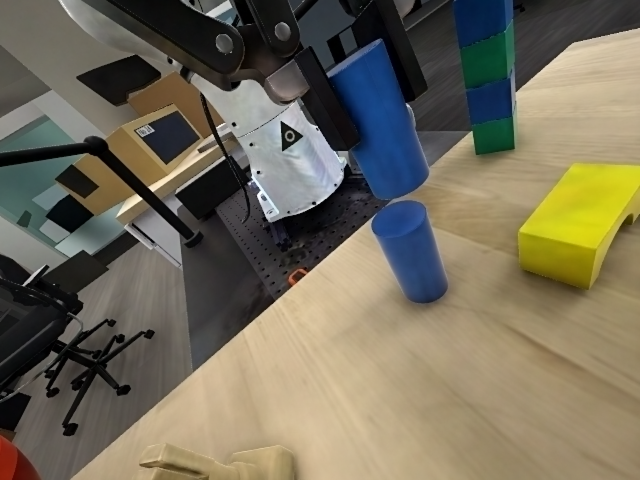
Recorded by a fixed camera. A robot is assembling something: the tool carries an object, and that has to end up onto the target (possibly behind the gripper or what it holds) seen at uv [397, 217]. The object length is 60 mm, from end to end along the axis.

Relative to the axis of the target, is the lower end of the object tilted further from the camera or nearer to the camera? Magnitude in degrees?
nearer, 2°

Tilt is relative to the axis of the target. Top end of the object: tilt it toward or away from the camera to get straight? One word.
toward

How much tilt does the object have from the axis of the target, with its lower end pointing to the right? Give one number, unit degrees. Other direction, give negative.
4

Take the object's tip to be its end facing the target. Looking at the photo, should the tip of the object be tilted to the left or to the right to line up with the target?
To the left.

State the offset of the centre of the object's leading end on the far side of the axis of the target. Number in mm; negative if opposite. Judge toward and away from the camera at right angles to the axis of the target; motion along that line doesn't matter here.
8.4
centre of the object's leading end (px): [400, 181]
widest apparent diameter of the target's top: 58 px
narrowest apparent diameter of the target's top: 33 px
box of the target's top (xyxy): [370, 199, 426, 237]
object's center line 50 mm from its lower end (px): [357, 85]
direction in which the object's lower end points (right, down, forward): [0.51, 0.69, 0.51]
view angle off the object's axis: 61°

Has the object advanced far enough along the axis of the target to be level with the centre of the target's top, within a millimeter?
no
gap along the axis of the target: 14.7 mm
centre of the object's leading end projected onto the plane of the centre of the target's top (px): [408, 203]
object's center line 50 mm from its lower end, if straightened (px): [364, 81]
